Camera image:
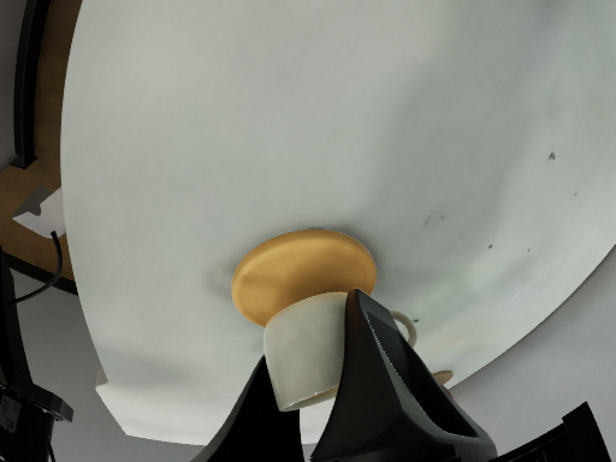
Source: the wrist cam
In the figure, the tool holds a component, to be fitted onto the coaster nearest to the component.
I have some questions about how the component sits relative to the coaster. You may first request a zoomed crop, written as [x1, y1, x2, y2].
[140, 170, 420, 450]
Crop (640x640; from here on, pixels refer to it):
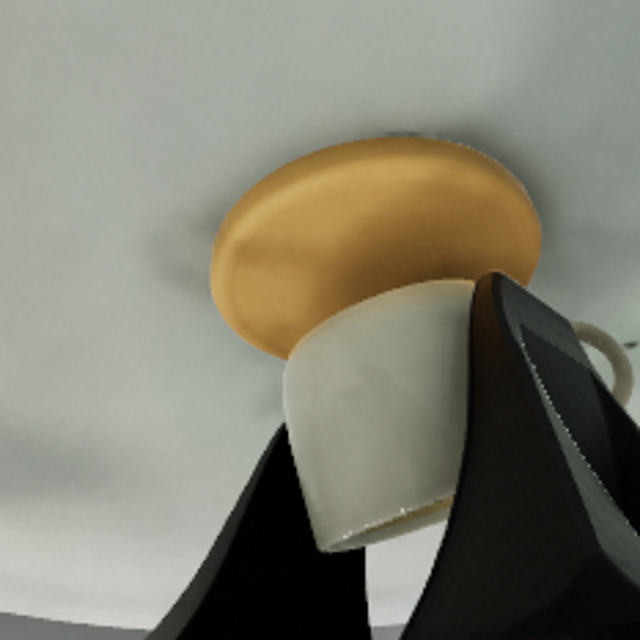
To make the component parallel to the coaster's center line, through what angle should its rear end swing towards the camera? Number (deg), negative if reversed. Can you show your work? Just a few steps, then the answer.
If it were straight, the component would be seen about 58° from end-on
It's seen about 69° from end-on
Its rear end leans 69 - 58 = 11° further from the camera, so its leading end points nearer to the camera
Answer: 11
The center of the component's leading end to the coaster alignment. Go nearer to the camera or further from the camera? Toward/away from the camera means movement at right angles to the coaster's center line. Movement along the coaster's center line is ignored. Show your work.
Leading end at (389, 331), coaster at (381, 283)
Gap along the axis ≈ 10.3 mm
Pushed straight on, it lands at (381, 292)
Its miss has a component of 8.8 px further from the camera
Scale that way ≈ 2.64 px/mm
Offset = 8.8 / 2.64 = 3.3 mm
Answer: Nearer
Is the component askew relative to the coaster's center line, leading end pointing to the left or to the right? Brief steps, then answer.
Leading end at (389, 331)
30 mm back along its center line: (439, 461)
If it were straight, that would be at (416, 460)
The difference has a component of 23.0 px to the right
At about 5.27 px/mm, that's 23.0 / 5.27 = 4.4 mm
Its rear end leans asin(4.4 / 30) = 8° that way, so its leading end points to the left
Answer: Left
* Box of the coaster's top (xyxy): [210, 156, 542, 368]
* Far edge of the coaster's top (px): (397, 363)
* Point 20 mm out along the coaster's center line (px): (397, 362)
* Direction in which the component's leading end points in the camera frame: [-0.32, -0.73, 0.61]
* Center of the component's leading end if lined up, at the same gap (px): (389, 322)
